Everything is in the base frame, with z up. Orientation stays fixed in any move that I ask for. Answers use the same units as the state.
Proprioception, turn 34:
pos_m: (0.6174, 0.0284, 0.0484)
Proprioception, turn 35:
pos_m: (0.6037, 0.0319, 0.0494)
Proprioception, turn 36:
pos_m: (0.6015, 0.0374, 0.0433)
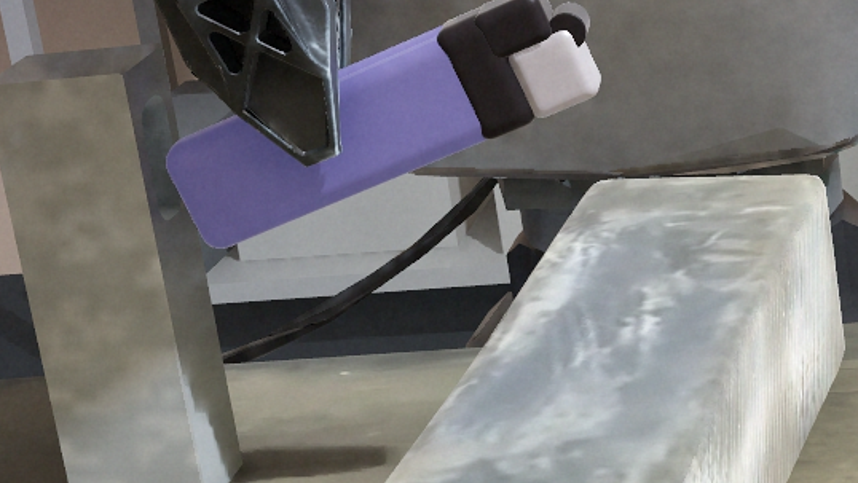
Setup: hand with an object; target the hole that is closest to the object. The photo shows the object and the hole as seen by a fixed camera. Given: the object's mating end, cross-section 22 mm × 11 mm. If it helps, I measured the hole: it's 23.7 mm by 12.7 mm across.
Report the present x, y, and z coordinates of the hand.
(0.6015, 0.0374, 0.0433)
